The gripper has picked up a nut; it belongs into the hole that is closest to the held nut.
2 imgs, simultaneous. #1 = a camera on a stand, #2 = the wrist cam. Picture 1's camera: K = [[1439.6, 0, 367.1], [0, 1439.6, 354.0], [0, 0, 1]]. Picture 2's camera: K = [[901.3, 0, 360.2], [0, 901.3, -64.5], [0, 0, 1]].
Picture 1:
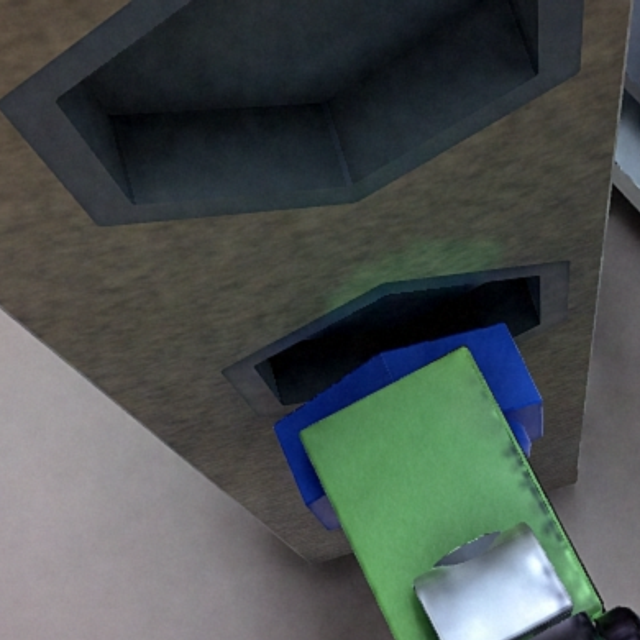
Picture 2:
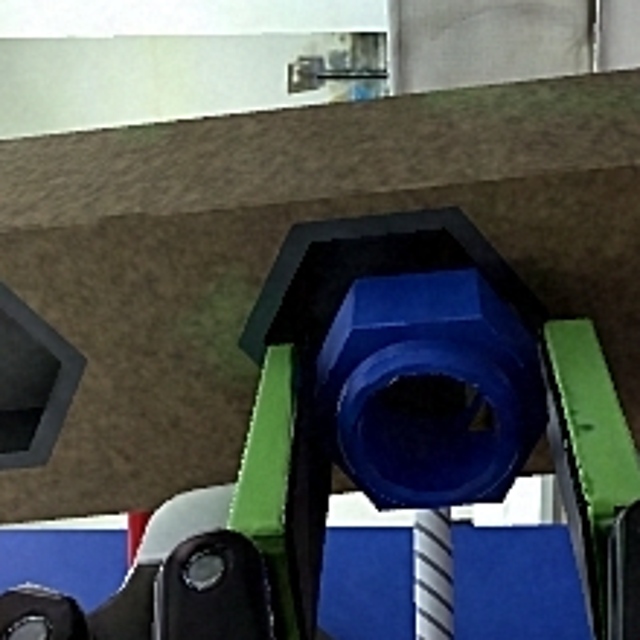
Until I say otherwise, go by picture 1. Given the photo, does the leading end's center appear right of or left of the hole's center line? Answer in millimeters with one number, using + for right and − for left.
-3

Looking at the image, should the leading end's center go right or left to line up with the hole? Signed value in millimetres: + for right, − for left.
+3

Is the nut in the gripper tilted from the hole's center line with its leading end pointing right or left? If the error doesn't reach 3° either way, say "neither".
Left

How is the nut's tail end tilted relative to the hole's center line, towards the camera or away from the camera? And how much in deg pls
Towards, 1°

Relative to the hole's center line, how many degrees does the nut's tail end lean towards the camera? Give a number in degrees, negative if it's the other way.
+1

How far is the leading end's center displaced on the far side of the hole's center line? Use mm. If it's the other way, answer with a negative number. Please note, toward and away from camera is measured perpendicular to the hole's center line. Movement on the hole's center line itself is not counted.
+5
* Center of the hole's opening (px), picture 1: (404, 344)
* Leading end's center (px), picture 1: (395, 392)
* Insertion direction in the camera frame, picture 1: [-0.28, -0.92, 0.29]
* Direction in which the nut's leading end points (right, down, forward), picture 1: [-0.39, -0.87, 0.31]
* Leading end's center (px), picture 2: (426, 362)
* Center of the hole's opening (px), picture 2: (392, 329)
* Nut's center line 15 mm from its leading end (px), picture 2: (429, 432)
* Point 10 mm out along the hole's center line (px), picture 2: (393, 376)
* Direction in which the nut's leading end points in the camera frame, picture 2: [0.04, -0.24, 0.97]
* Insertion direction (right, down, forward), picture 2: [0.00, -0.35, 0.94]
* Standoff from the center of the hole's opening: 5 mm
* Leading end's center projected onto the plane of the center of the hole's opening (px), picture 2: (424, 340)
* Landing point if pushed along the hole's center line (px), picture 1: (386, 361)

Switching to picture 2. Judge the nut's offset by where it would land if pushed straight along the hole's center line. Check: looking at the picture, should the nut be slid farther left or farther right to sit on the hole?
Farther left

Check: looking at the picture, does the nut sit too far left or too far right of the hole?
Too far right
